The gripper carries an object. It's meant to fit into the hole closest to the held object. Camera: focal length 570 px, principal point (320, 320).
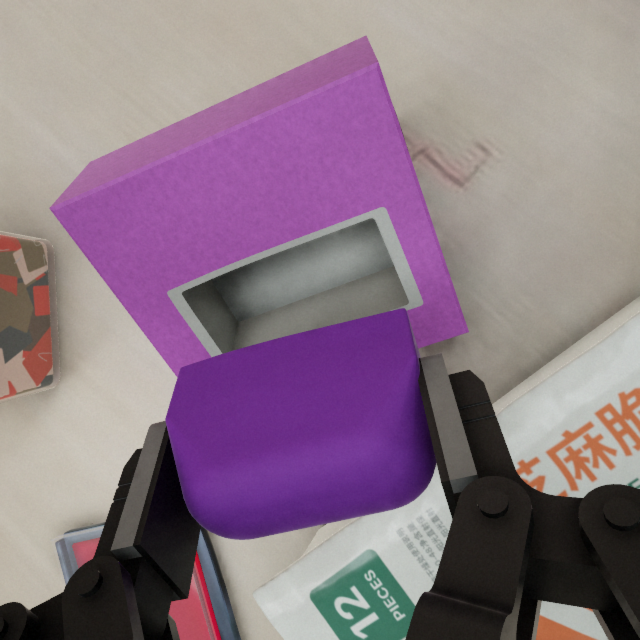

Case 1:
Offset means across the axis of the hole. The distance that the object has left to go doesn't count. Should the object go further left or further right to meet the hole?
left
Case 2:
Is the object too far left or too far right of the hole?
right
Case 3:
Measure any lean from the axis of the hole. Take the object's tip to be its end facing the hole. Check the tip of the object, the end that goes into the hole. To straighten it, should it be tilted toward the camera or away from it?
Away from it
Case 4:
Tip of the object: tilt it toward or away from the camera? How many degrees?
Away, 2°
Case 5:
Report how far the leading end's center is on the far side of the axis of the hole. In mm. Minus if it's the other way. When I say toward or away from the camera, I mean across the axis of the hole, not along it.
+4
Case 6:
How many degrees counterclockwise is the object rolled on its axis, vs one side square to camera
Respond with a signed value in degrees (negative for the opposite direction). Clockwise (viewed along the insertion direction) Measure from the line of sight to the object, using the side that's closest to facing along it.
+18
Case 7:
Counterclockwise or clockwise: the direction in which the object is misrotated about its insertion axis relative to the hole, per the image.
clockwise
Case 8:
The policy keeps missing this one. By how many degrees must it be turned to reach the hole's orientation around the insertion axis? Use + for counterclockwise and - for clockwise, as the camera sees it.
5°
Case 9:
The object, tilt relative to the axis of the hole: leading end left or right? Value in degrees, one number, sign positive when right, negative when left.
0
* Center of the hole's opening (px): (295, 297)
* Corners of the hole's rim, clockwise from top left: (178, 290), (374, 215), (409, 303), (229, 365)
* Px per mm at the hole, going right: 3.1
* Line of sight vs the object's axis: 43°
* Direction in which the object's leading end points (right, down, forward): [-0.02, -0.61, 0.80]
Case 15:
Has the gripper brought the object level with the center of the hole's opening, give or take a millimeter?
No
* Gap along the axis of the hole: 34 mm
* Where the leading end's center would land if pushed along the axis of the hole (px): (307, 306)
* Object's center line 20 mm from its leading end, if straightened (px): (306, 430)
